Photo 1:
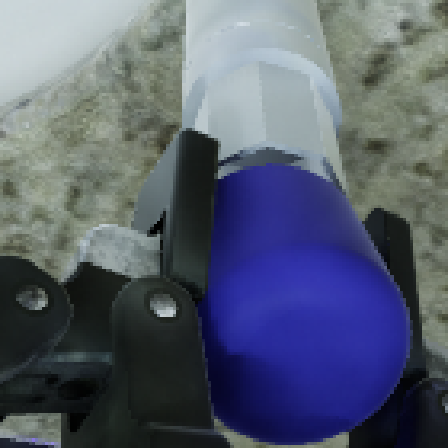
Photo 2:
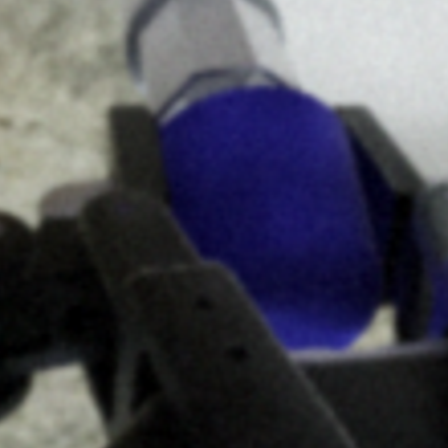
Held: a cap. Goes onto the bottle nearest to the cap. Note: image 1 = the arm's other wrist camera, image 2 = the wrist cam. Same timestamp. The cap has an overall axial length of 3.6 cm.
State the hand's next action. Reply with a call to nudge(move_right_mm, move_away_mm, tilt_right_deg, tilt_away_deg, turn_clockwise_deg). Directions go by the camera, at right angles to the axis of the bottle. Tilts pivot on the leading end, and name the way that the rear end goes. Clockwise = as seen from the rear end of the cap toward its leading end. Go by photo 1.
nudge(1.6, -1.7, -8, 10, 0)
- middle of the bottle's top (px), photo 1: [271, 207]
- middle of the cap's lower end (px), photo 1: [266, 255]
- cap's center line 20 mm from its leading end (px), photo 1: [287, 312]
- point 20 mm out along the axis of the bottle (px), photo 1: [277, 273]
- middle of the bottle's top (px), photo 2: [231, 133]
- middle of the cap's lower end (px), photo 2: [247, 161]
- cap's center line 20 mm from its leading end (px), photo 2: [262, 252]
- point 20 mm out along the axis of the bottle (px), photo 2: [250, 198]
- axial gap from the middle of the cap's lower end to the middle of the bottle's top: 12.6 mm
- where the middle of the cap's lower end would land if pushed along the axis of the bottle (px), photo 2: [234, 123]
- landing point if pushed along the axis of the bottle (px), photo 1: [263, 215]
